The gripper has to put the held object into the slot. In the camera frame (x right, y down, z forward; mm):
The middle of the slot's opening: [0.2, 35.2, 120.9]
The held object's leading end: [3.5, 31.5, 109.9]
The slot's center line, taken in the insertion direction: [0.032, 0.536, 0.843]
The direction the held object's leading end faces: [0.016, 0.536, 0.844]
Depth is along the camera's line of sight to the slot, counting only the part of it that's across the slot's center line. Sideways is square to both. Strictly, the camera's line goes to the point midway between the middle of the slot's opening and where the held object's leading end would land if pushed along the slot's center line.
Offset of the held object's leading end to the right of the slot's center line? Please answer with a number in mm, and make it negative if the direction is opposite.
4

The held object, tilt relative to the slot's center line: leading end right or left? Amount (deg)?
Left, 1 degree

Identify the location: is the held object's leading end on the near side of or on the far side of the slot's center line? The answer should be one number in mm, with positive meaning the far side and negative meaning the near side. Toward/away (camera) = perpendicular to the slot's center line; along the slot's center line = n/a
-3

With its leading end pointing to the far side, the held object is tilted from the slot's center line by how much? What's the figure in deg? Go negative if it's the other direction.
0
